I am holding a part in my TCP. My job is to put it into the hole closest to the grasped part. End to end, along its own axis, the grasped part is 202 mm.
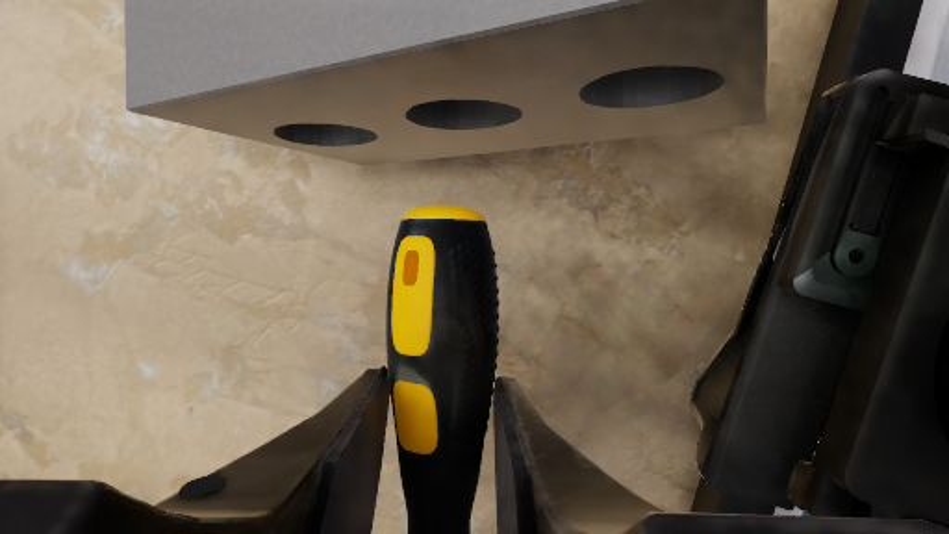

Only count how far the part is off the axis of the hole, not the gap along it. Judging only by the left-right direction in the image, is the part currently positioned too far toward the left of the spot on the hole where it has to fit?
Yes
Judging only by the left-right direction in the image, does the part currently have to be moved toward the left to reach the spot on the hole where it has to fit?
No
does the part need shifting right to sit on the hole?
yes
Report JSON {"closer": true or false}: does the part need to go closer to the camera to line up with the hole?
{"closer": false}
